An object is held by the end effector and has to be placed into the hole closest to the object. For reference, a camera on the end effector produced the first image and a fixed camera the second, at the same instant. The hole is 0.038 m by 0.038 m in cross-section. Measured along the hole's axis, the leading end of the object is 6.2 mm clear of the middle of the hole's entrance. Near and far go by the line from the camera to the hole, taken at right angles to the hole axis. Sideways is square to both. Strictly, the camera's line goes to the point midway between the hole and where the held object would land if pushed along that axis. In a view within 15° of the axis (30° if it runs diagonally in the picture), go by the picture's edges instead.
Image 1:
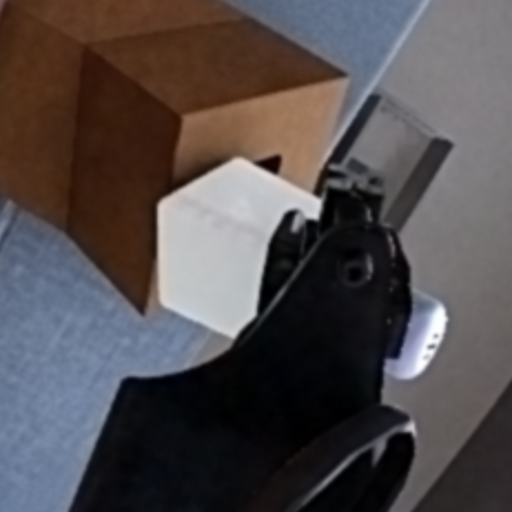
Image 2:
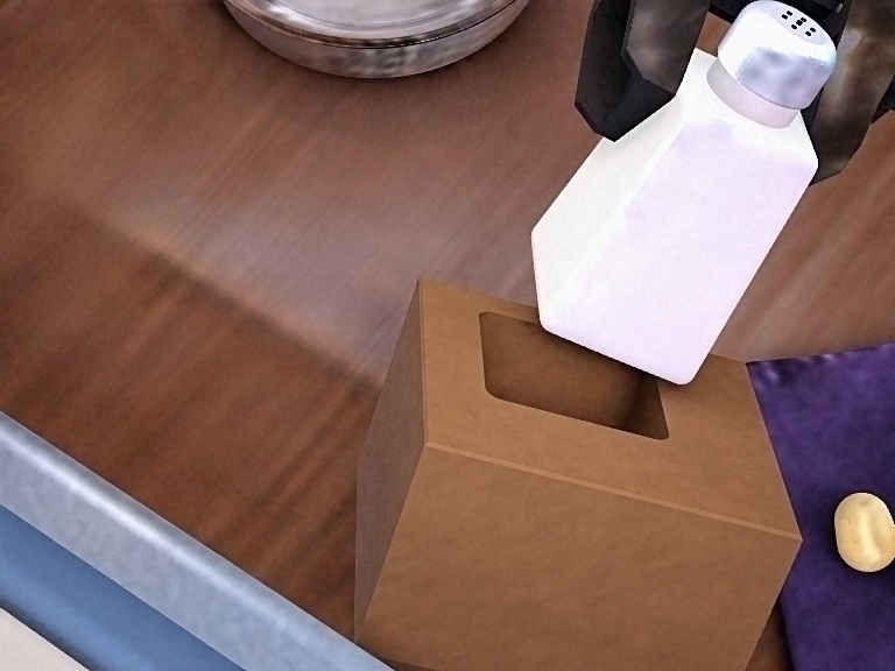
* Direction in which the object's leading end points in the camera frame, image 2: [-0.45, 0.73, 0.52]
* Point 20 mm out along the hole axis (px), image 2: [603, 287]
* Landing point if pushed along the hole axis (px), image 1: [183, 216]
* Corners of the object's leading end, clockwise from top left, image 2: [526, 236], [667, 294], [686, 392], [537, 332]
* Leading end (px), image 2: [605, 312]

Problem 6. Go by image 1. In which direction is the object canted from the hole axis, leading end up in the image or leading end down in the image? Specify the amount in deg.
Down, 12.9 deg

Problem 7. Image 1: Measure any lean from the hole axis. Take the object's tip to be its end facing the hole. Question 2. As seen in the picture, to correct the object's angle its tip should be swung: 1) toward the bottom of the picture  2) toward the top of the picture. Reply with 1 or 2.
2
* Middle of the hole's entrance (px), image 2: [571, 373]
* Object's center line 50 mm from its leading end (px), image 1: [344, 302]

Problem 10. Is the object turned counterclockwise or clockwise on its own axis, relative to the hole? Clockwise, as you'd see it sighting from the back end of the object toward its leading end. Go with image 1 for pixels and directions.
Counterclockwise

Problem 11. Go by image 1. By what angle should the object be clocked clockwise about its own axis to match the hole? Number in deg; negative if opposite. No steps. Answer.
3.6
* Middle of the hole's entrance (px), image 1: [227, 216]
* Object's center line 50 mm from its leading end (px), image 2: [729, 127]

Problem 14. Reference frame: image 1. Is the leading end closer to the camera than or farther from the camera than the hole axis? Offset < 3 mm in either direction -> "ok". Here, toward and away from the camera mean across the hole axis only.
Closer

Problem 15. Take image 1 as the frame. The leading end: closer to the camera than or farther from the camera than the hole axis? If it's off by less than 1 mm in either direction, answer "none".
Closer
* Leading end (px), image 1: [196, 228]
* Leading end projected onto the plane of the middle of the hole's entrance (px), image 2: [595, 338]
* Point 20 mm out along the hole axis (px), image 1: [271, 253]

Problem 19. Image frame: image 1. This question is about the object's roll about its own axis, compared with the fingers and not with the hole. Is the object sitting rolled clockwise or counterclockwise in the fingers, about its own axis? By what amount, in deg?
Counterclockwise, 6.6 deg

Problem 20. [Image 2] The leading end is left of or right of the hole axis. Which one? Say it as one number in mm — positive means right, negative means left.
2

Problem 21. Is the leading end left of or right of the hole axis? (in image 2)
Right
